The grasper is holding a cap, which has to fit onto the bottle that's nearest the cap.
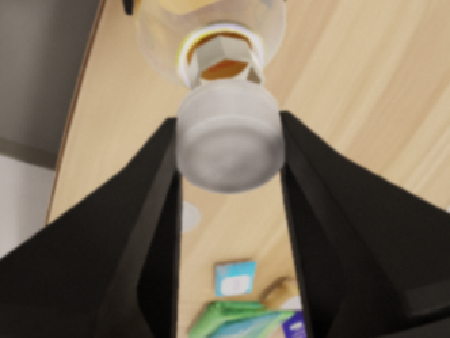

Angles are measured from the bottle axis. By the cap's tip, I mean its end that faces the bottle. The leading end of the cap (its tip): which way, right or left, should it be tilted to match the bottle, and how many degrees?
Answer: Left, 7°

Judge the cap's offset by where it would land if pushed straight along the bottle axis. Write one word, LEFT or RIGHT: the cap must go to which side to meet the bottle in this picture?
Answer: RIGHT

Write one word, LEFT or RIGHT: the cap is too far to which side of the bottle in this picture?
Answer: LEFT
